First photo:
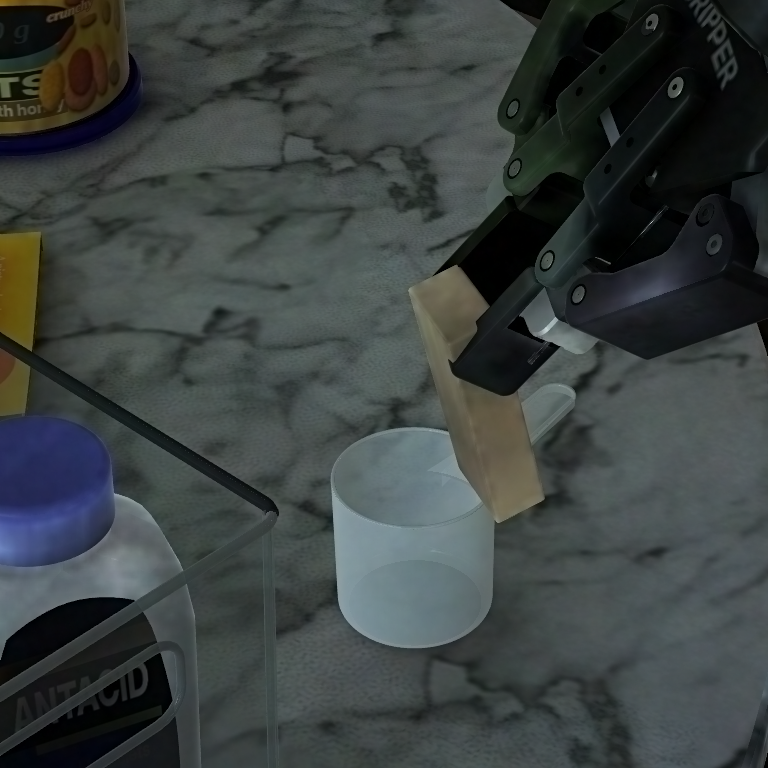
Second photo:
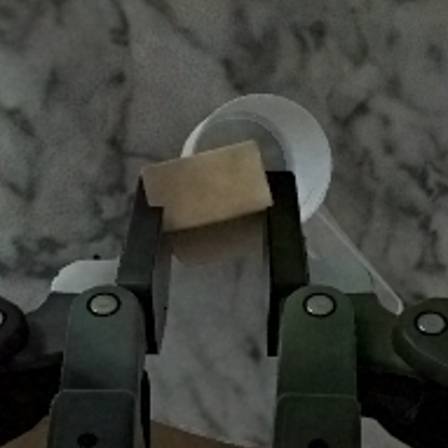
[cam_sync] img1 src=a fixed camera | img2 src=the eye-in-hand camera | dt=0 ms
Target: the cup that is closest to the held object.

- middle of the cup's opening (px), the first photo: (413, 476)
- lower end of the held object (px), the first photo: (501, 484)
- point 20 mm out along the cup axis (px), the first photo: (412, 419)
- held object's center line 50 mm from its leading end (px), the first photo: (470, 367)
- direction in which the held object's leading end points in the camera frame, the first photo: [0.20, 0.65, 0.74]
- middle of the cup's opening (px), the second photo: (262, 165)
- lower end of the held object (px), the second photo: (218, 236)
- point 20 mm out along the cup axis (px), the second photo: (277, 164)
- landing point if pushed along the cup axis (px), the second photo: (216, 235)
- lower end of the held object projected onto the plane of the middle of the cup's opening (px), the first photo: (501, 497)
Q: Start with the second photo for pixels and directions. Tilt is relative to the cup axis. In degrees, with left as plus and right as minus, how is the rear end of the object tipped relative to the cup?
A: +10°
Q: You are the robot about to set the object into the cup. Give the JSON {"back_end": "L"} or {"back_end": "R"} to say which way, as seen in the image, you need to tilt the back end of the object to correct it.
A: {"back_end": "R"}
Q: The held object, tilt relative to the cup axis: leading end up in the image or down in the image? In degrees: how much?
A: down, 13°
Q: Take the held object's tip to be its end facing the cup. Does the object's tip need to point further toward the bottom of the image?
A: No
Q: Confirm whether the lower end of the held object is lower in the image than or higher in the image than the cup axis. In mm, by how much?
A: lower, 22 mm
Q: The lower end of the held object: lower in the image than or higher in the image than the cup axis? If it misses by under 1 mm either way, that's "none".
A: lower
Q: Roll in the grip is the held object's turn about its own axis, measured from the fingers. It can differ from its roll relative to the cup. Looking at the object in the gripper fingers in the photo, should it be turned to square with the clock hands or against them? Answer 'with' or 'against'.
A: with
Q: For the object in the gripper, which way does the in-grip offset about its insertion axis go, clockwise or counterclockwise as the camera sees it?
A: counterclockwise
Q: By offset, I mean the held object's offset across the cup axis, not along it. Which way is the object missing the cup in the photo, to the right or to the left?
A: It's missing it to the left.
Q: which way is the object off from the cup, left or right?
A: left
